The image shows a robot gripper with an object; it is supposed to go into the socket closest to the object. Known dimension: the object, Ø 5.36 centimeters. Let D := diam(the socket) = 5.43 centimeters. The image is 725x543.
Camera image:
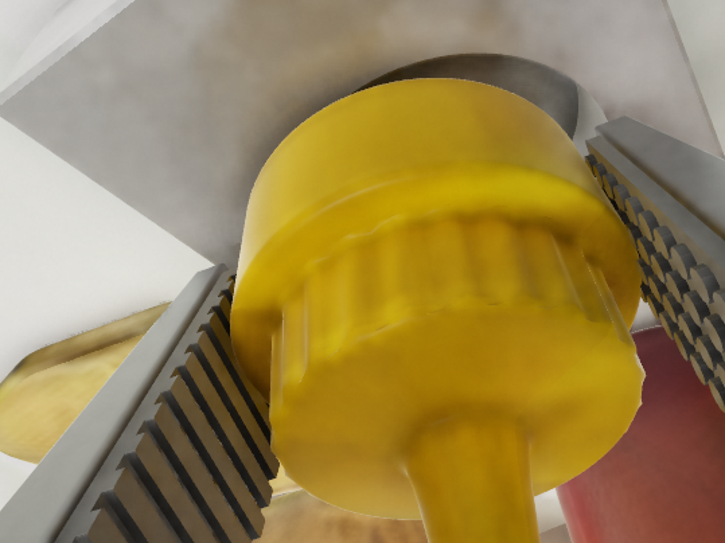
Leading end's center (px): [420, 228]
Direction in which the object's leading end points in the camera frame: [-0.12, -0.57, 0.82]
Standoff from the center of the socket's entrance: 5.1 mm
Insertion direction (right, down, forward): [-0.13, -0.62, 0.77]
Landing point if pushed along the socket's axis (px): [416, 206]
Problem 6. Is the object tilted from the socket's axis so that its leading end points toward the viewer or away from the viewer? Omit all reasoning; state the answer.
Away
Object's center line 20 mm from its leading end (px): [442, 330]
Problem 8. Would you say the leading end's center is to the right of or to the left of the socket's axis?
Left
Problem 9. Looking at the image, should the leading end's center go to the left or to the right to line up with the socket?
Right
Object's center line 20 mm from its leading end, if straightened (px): [443, 336]
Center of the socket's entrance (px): [455, 199]
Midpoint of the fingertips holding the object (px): [430, 263]
